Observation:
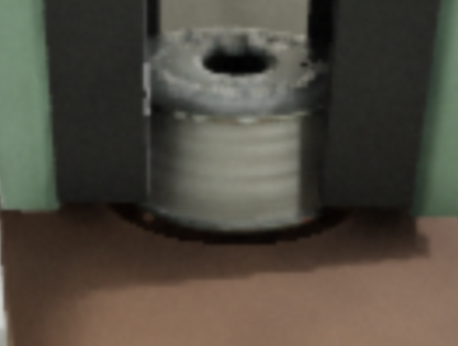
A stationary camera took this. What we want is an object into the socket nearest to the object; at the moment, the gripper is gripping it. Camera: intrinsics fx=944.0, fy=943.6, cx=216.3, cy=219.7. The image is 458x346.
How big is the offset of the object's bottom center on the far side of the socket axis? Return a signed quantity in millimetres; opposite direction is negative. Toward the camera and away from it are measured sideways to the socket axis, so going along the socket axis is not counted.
-1.5

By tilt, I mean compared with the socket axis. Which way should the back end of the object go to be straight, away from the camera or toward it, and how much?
Away from the camera, 4.6 degrees.

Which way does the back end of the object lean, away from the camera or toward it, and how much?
Toward the camera, 4.6 degrees.
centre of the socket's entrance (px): (231, 187)
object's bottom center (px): (231, 179)
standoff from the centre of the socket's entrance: 1.4 mm
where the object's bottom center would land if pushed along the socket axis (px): (231, 193)
